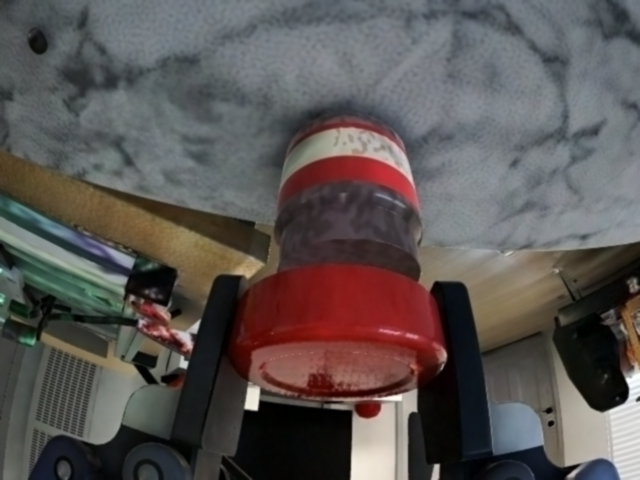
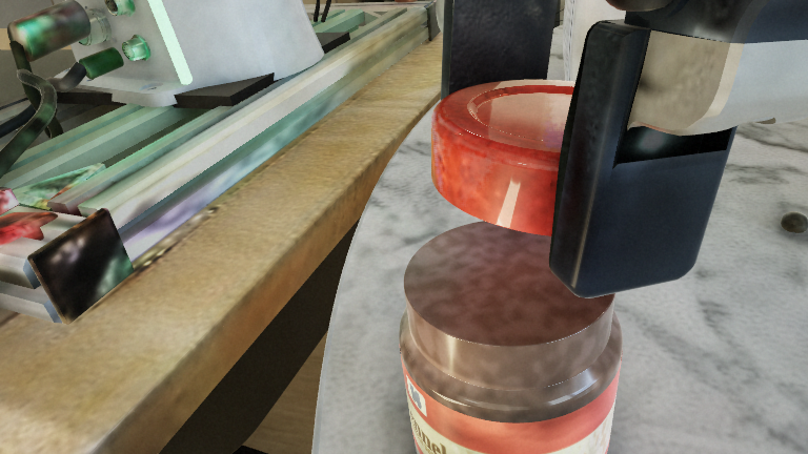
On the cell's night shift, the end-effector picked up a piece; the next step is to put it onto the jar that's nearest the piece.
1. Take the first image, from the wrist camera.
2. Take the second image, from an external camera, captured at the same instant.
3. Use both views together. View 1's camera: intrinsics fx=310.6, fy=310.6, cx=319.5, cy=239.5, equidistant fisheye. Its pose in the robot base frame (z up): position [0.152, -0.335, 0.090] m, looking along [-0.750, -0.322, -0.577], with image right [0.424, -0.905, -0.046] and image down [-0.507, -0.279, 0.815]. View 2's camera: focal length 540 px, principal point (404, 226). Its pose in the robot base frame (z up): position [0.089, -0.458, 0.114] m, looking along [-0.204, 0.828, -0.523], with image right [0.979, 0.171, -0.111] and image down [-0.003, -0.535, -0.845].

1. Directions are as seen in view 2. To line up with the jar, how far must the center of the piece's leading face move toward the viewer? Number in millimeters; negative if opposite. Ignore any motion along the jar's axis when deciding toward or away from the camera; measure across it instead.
7.6

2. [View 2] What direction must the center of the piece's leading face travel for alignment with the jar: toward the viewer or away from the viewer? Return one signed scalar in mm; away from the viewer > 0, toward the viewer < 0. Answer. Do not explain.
-7.6

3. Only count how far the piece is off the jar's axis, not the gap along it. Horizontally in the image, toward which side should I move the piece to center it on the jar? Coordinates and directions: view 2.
The left.

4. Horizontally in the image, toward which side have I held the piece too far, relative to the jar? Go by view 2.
The right.

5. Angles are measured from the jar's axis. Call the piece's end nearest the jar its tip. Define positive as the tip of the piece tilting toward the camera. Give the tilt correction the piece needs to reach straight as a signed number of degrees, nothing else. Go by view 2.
-3

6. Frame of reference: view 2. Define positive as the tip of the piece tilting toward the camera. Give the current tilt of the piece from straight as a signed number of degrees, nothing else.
3

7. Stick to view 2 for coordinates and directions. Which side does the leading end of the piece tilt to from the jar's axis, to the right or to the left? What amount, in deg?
left, 6 degrees

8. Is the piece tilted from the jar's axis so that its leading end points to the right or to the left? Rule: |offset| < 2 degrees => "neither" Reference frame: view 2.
left
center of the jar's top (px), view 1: (348, 280)
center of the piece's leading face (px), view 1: (337, 323)
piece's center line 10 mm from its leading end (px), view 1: (336, 366)
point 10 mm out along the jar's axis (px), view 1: (348, 314)
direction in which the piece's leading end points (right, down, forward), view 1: [0.05, -0.74, 0.67]
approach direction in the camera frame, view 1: [0.05, -0.82, 0.58]
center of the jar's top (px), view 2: (505, 272)
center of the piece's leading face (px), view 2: (549, 177)
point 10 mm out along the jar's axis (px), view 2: (505, 228)
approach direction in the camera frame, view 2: [0.11, 0.85, 0.52]
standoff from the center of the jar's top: 16.4 mm
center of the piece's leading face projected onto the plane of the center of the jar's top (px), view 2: (547, 250)
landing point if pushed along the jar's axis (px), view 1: (338, 260)
